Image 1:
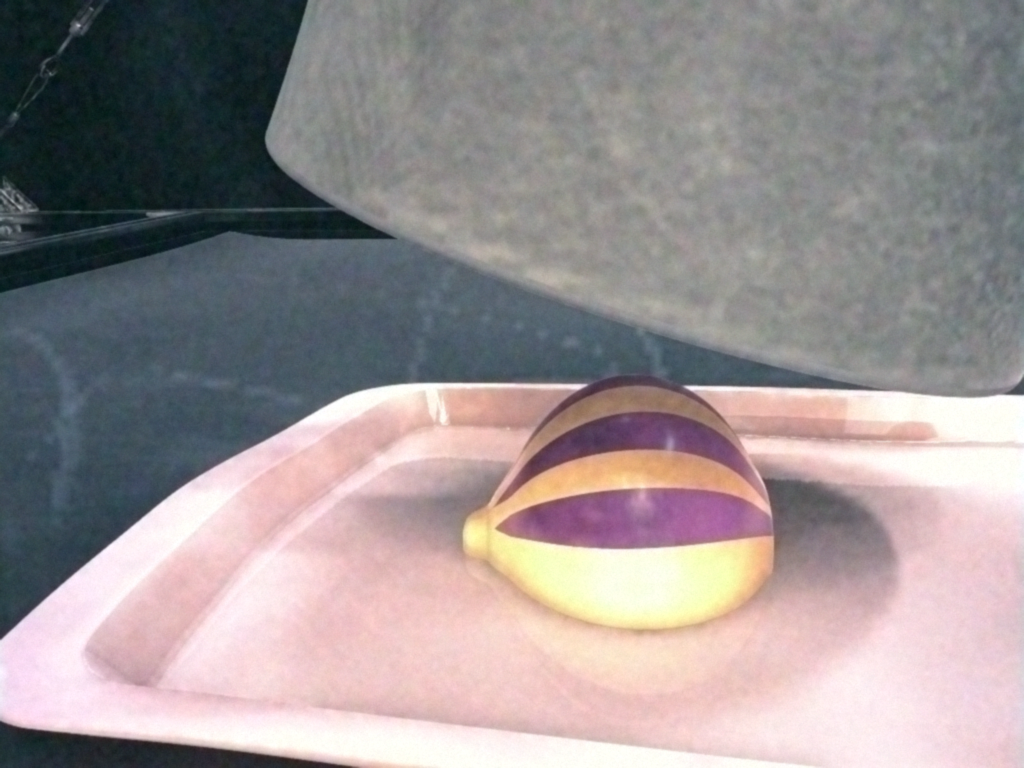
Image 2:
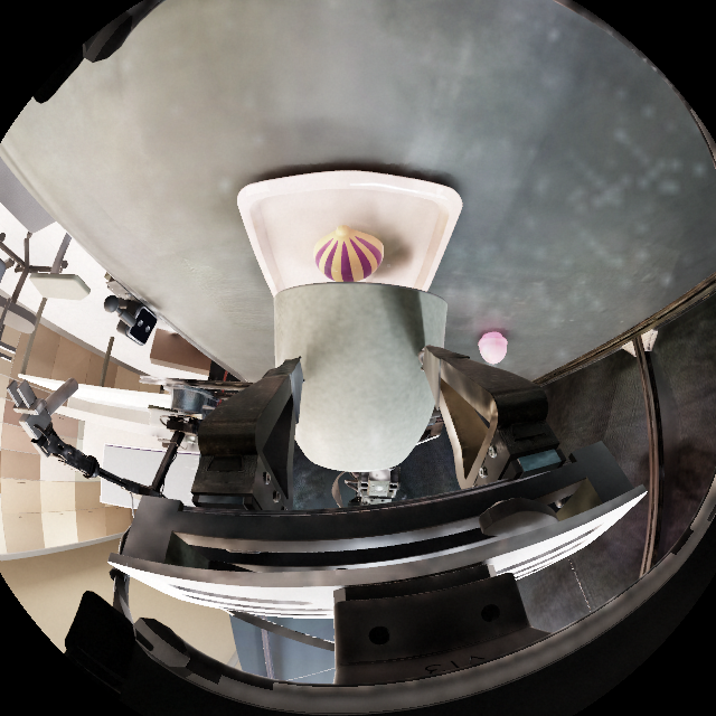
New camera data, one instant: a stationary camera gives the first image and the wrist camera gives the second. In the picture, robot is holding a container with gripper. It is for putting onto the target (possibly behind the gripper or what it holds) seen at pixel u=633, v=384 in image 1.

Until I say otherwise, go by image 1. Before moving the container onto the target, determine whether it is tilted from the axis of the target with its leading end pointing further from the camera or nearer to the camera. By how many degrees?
2° further

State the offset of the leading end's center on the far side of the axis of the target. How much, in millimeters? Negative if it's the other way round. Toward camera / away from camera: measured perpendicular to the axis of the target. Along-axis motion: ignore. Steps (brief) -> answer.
Image 1: leading end at (637, 244), target at (633, 384)
Image 2: leading end at (360, 302), target at (346, 278)
Let g be the gap along the axis, d the offset away from image 1's camera, and s the offset to the right in image 1
s ≈ 0.6 mm
In image 1 it looks 23.6 mm out along the axis: 0.96 g + 0.26 d = 23.6
In image 2 it looks 10.7 mm across the axis (right is positive): 0.99 d + 0.13 s = 10.7
Solving: g = 21.7 mm, d = 10.7 mm
=> +10.7

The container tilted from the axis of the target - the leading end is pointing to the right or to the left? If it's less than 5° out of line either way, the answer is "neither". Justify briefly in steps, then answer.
Leading end at (637, 244)
30 mm back along its center line: (699, 64)
If it were straight, that would be at (638, 56)
The difference has a component of 61.1 px to the right
At about 6.37 px/mm, that's 61.1 / 6.37 = 9.6 mm
Its back end leans asin(9.6 / 30) = 19° that way, so its leading end points to the left
=> Left
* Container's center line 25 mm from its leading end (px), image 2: (359, 336)
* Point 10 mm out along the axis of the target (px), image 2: (346, 289)
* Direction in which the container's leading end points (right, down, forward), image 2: [0.03, -1.00, 0.00]
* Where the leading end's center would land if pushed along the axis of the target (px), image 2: (360, 278)
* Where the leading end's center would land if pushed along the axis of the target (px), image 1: (637, 368)
